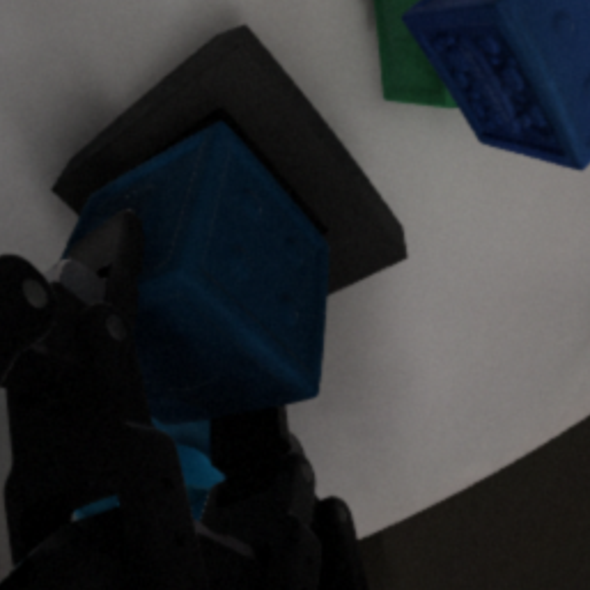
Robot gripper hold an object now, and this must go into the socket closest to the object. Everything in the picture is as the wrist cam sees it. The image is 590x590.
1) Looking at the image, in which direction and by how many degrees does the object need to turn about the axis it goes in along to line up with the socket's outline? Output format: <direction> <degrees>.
counterclockwise 3
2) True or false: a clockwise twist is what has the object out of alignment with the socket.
True
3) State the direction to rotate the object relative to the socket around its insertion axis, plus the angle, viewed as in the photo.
counterclockwise, 3°
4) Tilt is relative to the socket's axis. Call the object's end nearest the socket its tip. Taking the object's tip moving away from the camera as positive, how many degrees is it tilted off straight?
-8°
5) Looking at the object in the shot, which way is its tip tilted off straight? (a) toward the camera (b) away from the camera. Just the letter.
a
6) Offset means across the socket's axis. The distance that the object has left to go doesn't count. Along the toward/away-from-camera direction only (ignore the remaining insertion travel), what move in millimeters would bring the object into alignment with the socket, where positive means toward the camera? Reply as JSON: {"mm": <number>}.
{"mm": -7.2}
